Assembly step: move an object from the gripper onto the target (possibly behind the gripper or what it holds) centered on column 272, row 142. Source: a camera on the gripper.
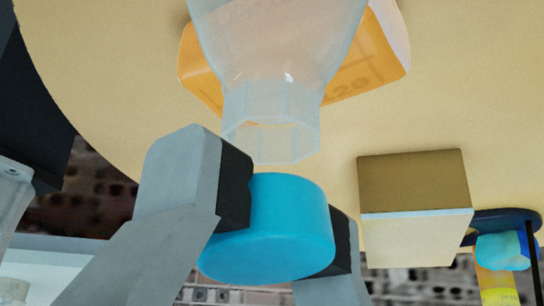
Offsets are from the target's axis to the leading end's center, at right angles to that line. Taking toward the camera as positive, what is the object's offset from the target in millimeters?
-4 mm
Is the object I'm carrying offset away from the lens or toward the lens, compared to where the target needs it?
It's offset away from the lens.
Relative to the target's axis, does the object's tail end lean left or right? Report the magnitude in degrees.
6.4° right
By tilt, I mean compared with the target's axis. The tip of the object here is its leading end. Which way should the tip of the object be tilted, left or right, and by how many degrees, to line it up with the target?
Right, 6.4 degrees
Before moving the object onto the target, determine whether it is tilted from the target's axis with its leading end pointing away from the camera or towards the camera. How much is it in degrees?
5.0° away
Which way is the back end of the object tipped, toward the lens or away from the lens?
Toward the lens
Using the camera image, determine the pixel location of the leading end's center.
(261, 204)
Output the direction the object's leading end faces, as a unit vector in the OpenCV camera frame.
[-0.09, -0.83, 0.56]
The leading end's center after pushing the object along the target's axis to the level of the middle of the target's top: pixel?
(264, 149)
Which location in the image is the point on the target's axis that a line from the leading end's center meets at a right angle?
(270, 198)
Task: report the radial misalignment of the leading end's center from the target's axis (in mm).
4
